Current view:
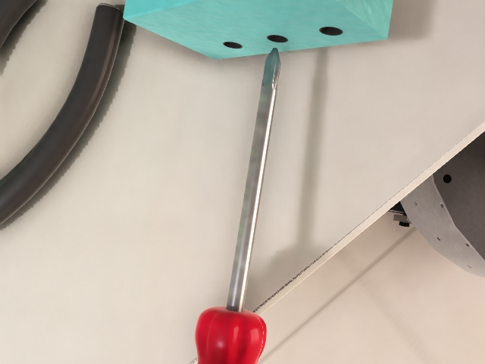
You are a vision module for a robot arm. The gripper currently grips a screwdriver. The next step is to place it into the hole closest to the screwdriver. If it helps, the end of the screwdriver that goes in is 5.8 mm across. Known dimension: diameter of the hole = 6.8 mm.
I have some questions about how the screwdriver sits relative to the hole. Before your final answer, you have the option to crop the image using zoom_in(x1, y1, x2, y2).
zoom_in(210, 20, 330, 140)
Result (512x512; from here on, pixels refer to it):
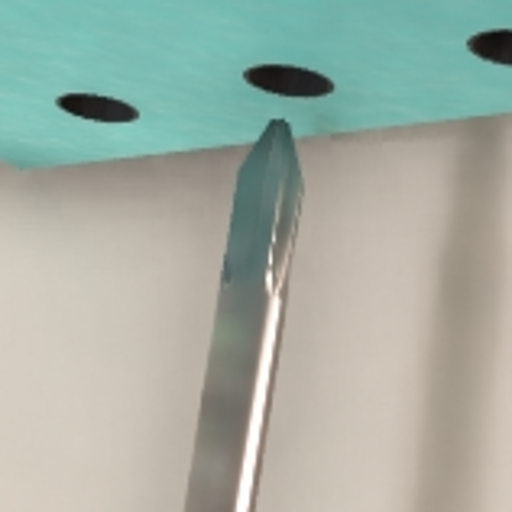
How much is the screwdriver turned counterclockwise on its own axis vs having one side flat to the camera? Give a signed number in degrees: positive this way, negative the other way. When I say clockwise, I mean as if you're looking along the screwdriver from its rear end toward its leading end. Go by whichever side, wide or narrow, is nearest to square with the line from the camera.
30.1
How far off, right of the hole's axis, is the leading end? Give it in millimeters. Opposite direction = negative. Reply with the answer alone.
-0.2
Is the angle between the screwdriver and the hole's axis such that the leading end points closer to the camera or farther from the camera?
farther
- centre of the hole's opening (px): (288, 81)
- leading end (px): (280, 121)
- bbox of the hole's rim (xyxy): [247, 66, 329, 96]
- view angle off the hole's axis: 71.2°
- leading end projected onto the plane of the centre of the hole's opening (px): (285, 88)
